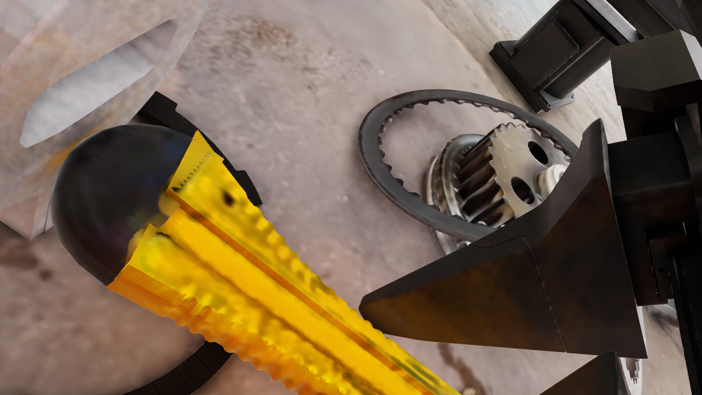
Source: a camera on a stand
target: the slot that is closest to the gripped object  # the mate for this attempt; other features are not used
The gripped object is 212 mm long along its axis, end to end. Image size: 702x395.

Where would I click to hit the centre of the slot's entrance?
(108,78)
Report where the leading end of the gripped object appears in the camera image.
(79,147)
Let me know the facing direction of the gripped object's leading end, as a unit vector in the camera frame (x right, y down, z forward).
[-0.74, -0.63, -0.23]
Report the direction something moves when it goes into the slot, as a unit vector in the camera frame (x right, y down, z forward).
[-0.76, -0.62, -0.18]
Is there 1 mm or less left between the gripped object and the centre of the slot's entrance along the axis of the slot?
yes
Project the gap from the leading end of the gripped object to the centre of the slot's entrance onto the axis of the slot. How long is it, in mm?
0.5 mm
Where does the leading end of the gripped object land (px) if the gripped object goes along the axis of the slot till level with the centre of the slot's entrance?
(77,145)
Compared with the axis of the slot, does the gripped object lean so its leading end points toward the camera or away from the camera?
toward
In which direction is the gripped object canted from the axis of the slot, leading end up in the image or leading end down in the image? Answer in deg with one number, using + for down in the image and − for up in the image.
-1
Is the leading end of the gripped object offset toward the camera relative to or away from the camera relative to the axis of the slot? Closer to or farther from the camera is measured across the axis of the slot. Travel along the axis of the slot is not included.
away
